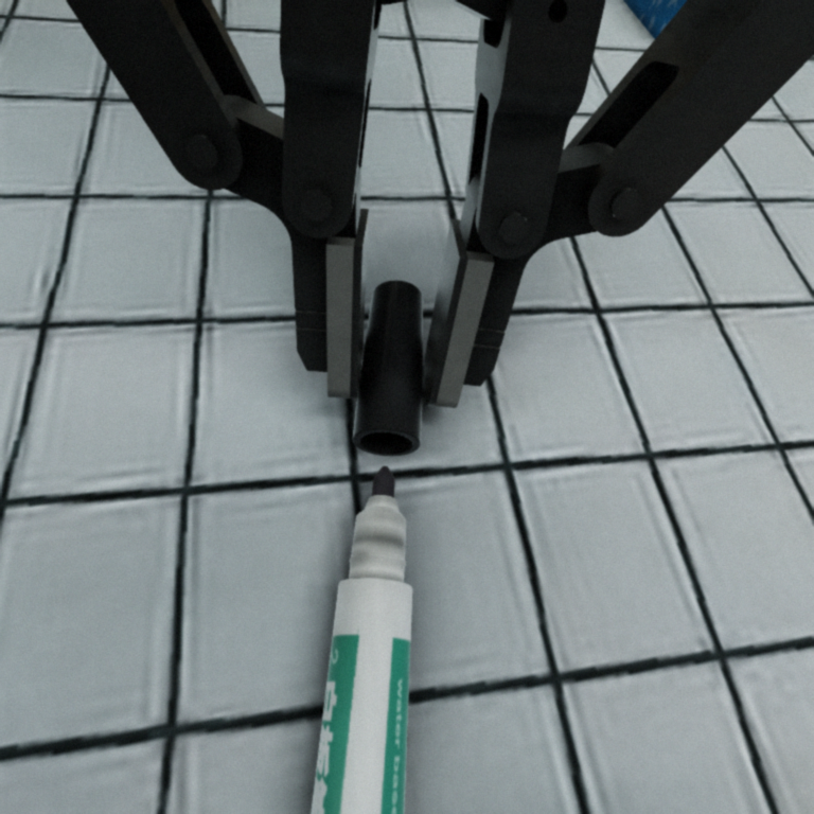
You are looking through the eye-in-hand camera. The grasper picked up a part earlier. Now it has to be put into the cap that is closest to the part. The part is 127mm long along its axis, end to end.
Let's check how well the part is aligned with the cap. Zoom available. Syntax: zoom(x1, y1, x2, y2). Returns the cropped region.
zoom(260, 430, 460, 630)
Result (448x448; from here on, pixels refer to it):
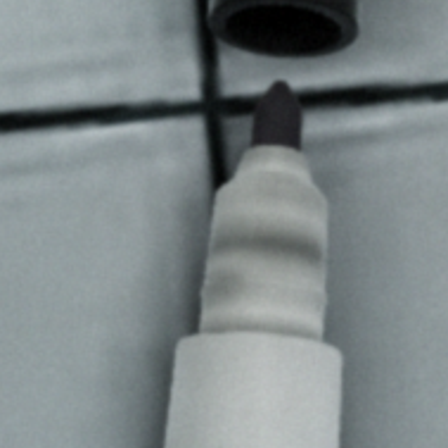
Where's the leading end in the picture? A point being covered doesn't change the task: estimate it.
(280, 81)
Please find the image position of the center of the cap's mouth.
(283, 30)
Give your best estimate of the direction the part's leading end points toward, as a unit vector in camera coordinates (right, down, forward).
[0.05, -0.86, 0.51]
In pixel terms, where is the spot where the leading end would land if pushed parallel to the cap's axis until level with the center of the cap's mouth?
(284, 31)
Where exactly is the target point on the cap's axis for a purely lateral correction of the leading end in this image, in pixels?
(279, 80)
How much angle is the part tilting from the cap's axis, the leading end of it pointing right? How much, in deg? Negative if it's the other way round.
0
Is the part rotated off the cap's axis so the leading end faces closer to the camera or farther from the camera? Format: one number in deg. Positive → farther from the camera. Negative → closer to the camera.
+3
